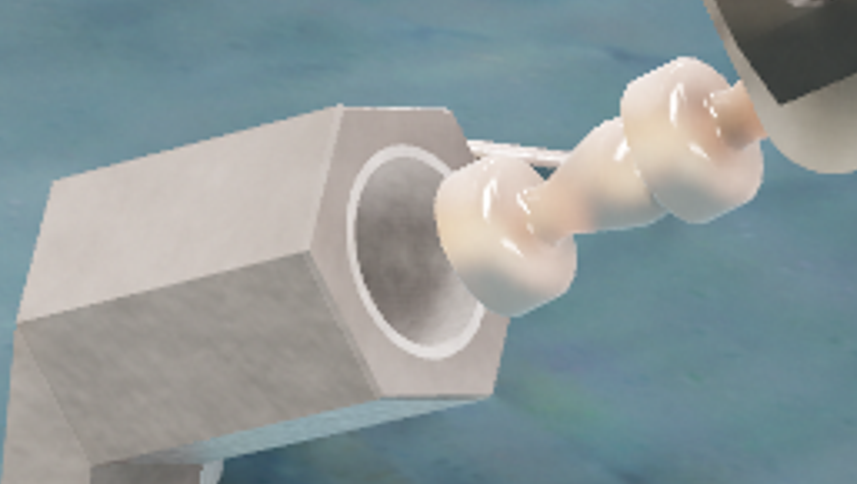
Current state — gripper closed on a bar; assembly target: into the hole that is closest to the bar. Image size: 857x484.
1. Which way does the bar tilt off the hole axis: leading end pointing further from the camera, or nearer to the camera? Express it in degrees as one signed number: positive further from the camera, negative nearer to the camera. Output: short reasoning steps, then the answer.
If it were straight, the bar would be seen about 51° from end-on
It's seen about 63° from end-on
Its back end leans 63 - 51 = 12° further from the camera, so its leading end points nearer to the camera
So: -12

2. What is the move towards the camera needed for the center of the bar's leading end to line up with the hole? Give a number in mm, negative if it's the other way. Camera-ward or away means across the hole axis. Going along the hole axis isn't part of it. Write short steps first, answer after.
Leading end at (478, 249), hole at (418, 251)
Gap along the axis ≈ 5.9 mm
Pushed straight in, it lands at (414, 264)
Its miss has a component of 6.8 px nearer to the camera
Scale that way ≈ 8.93 px/mm
Offset = 6.8 / 8.93 = 0.8 mm
So: -0.8

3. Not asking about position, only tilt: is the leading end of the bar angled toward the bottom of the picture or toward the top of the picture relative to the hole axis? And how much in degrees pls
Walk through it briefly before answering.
Leading end at (478, 249)
20 mm back along its center line: (710, 131)
If it were straight, that would be at (701, 194)
The difference has a component of 59.7 px toward the top of the picture
At about 14.6 px/mm, that's 59.7 / 14.6 = 4.1 mm
Its back end leans asin(4.1 / 20) = 12° that way, so its leading end points toward the bottom of the picture
So: 12° down

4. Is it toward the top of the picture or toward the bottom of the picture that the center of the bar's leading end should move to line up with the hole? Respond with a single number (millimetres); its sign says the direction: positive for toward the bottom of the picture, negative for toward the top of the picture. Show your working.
Leading end at (478, 249), hole at (418, 251)
Gap along the axis ≈ 5.9 mm
Pushed straight in, it lands at (414, 264)
Its miss has a component of 11.8 px toward the bottom of the picture
Scale that way ≈ 14.19 px/mm
Offset = 11.8 / 14.19 = 0.8 mm
So: -0.8
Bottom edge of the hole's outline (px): (441, 345)
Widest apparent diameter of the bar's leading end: 157 px
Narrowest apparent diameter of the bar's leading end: 70 px
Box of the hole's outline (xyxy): [354, 157, 480, 346]
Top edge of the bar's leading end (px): (446, 178)
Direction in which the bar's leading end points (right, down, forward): [-0.77, 0.41, 0.49]
